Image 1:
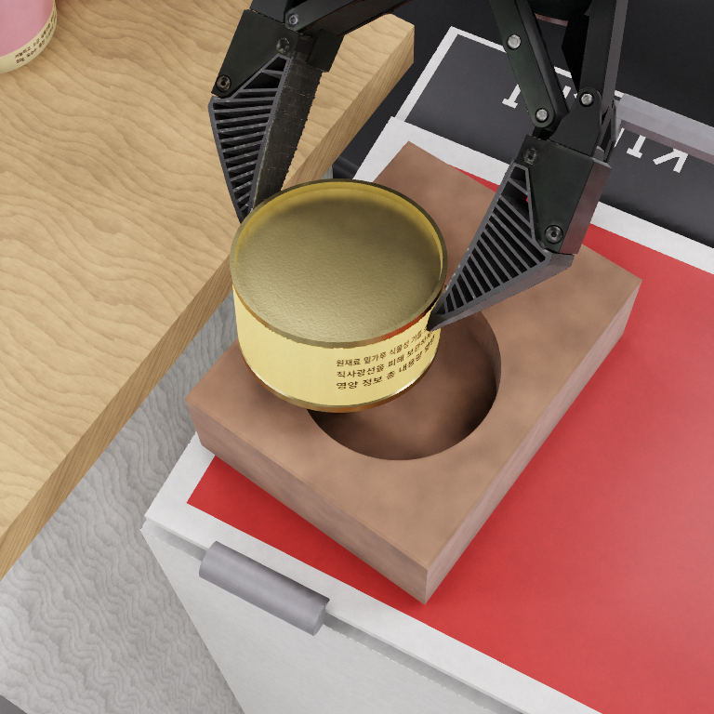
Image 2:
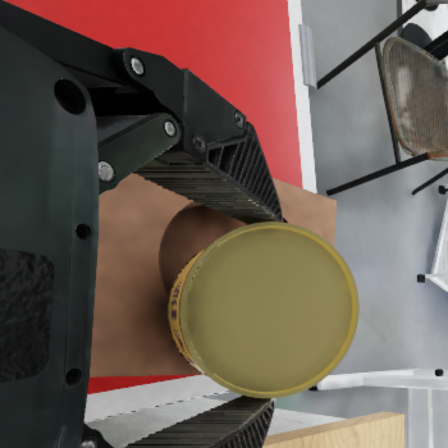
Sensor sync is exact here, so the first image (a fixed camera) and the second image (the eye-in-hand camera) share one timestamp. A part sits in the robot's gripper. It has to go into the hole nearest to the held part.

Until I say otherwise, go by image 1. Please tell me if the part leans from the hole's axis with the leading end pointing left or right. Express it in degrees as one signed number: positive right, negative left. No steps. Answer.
-2
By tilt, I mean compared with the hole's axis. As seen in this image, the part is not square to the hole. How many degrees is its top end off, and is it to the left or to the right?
2 degrees, to the right
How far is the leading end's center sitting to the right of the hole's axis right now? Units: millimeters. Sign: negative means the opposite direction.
-21.2
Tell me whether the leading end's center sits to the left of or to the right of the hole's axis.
left
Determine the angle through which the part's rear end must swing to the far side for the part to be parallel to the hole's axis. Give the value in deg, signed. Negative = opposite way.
-11
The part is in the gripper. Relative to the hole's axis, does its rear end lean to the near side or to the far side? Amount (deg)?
far side, 11°
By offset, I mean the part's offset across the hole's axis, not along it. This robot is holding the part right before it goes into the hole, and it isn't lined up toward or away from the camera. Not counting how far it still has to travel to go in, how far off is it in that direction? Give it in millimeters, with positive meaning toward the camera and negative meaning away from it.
-11.3 mm
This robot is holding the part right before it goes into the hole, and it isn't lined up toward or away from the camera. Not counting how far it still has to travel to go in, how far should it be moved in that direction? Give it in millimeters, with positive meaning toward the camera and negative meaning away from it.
+11.3 mm
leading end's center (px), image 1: (339, 328)
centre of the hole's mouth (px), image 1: (398, 364)
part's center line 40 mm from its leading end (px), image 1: (338, 256)
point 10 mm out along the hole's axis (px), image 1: (398, 352)
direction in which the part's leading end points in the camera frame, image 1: [-0.01, 0.60, 0.80]
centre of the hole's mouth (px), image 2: (243, 264)
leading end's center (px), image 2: (254, 309)
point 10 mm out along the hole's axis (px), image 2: (252, 261)
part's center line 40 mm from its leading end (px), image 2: (281, 308)
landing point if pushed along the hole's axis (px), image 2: (247, 310)
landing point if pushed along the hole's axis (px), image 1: (339, 338)
